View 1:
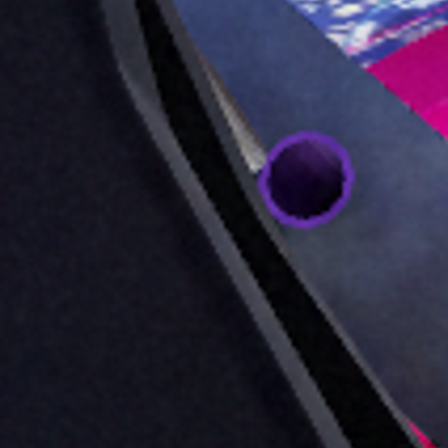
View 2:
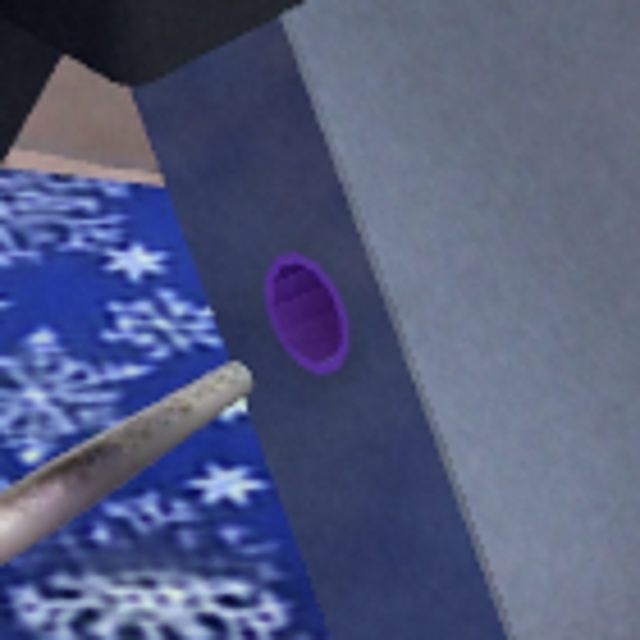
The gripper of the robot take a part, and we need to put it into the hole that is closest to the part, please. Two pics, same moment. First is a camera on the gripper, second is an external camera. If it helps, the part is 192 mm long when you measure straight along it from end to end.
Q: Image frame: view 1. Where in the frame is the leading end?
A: (257, 160)
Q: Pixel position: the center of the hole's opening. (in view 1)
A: (306, 179)
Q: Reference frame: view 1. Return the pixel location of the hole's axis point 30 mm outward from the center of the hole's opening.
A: (223, 103)
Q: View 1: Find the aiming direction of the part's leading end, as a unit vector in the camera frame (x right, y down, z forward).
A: [0.31, 0.49, 0.81]
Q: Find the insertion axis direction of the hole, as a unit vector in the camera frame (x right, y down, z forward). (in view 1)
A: [0.27, 0.36, 0.90]
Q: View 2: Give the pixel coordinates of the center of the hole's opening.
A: (306, 313)
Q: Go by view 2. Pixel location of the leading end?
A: (247, 372)
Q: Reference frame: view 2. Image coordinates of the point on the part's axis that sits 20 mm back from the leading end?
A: (46, 500)
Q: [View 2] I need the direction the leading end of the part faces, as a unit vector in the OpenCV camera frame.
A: [0.74, -0.46, 0.49]
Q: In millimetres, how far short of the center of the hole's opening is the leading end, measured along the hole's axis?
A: 8 mm
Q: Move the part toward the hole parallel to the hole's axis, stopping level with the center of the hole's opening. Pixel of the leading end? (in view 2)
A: (330, 336)
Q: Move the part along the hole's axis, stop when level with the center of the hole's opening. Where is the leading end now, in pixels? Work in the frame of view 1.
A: (279, 179)
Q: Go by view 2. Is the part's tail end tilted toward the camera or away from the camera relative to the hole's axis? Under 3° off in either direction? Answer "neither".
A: away
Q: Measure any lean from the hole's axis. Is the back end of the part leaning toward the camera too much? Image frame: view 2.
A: No
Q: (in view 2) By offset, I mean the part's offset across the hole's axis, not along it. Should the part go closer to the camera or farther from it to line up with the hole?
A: Farther
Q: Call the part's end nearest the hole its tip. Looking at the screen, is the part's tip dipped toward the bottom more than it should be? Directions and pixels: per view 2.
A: No
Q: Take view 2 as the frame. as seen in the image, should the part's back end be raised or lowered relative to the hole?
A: it should be raised.
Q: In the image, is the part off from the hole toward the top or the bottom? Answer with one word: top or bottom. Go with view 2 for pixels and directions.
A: bottom
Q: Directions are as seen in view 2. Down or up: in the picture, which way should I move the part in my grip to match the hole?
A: up
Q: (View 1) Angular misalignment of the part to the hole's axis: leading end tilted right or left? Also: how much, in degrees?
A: right, 3°
